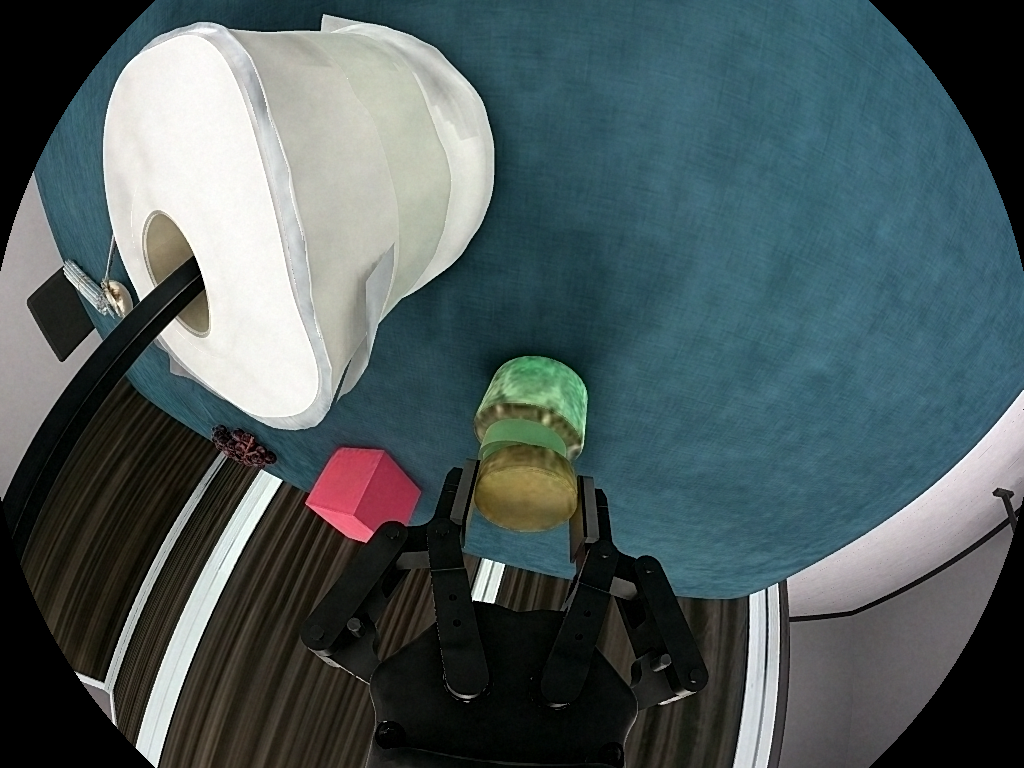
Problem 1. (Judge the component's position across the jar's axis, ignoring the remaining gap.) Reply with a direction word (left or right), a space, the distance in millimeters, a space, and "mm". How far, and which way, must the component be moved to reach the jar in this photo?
left 5 mm
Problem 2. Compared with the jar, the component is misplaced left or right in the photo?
Right
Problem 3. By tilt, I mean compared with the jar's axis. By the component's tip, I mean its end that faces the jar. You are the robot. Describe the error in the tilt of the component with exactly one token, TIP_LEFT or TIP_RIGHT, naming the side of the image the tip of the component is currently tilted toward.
TIP_LEFT
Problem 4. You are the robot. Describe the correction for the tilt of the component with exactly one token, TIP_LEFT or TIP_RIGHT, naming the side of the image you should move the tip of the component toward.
TIP_RIGHT
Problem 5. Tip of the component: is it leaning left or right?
Left.
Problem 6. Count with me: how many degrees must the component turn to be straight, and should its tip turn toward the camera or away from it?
13 degrees, toward the camera.
